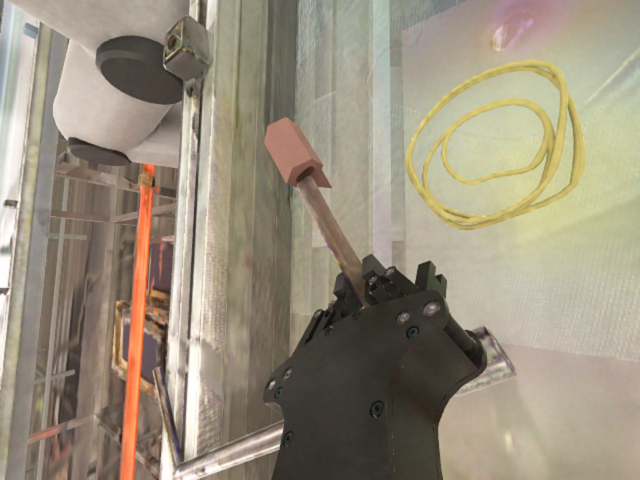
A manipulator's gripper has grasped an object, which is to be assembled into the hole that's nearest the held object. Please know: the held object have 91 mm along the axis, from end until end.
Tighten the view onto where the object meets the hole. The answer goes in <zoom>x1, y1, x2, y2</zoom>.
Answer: <zoom>270, 140, 370, 240</zoom>
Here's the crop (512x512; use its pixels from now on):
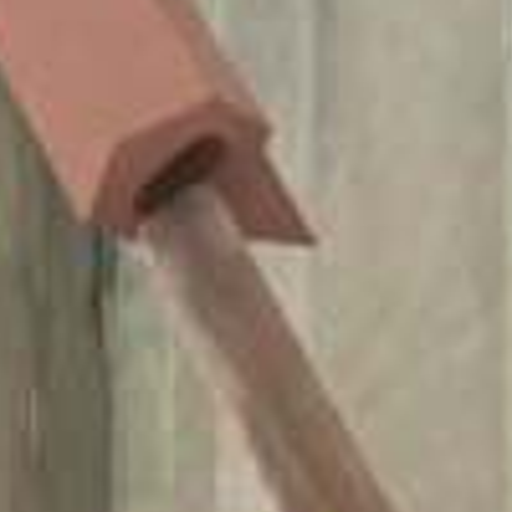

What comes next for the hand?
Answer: Tilt the object's back end 9.1° closer to the camera, pivoting on its leading end. Move the object 3 mm right and 4 mm closer to the camera. Then slide it straight in.

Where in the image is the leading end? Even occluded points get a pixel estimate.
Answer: (171, 209)

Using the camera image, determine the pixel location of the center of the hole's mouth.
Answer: (179, 177)

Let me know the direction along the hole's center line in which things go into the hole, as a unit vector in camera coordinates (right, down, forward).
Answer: [-0.44, -0.81, 0.38]

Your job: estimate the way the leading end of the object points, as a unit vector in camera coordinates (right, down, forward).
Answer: [-0.48, -0.85, 0.22]

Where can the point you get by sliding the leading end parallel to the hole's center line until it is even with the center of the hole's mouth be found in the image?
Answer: (169, 206)
